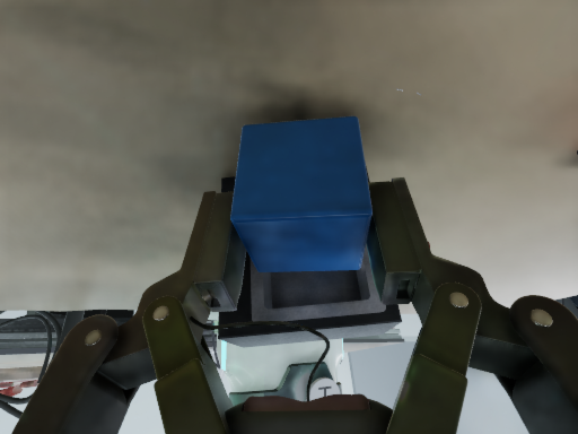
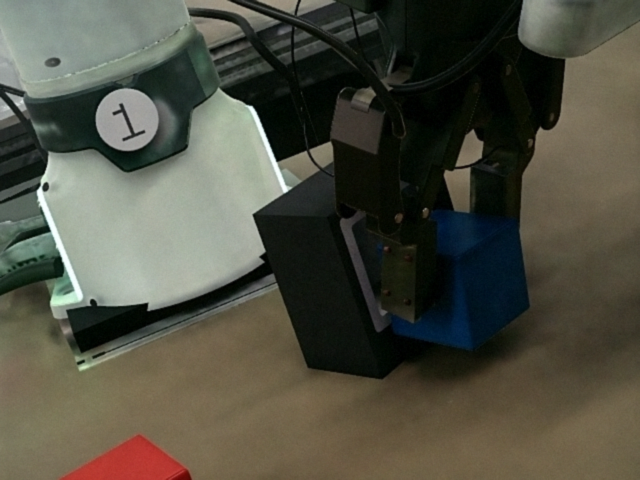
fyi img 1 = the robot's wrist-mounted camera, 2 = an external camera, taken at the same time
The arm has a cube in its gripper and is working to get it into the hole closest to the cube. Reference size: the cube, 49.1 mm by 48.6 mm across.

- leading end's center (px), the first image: (307, 227)
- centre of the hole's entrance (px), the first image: (311, 254)
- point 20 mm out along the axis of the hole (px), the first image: (310, 239)
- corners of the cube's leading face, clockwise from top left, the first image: (262, 192), (351, 187), (361, 271), (256, 274)
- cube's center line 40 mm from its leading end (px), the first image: (301, 178)
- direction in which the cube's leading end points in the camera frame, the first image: [0.11, 0.53, 0.84]
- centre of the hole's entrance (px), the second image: (397, 248)
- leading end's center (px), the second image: (414, 270)
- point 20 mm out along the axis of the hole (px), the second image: (428, 249)
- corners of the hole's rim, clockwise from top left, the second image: (350, 226), (414, 180), (441, 268), (381, 317)
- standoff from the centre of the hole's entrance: 6 mm
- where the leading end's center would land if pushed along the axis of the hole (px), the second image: (405, 269)
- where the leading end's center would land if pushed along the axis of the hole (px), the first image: (307, 232)
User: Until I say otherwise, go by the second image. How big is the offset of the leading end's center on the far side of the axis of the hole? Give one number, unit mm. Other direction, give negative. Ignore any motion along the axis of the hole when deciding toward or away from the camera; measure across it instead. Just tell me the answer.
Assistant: 7
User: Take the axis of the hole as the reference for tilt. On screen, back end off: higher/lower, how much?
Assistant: Lower, 4°
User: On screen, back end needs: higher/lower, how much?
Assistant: Higher, 4°
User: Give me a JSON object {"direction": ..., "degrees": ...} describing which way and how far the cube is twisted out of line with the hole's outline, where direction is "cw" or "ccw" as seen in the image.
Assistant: {"direction": "cw", "degrees": 5}
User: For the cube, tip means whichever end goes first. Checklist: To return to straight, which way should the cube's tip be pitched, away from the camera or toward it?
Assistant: The tip should be pitched 3° away from the camera.
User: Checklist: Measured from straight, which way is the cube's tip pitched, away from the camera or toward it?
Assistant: The tip is pitched 3° toward the camera.
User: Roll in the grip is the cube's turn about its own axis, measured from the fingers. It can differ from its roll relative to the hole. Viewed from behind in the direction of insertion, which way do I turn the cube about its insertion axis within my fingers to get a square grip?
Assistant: Anticlockwise
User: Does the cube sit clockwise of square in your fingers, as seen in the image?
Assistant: Yes
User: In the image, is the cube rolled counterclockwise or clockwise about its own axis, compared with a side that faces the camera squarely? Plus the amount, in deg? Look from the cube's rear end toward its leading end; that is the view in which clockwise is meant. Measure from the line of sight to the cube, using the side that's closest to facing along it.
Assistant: counterclockwise, 30 degrees
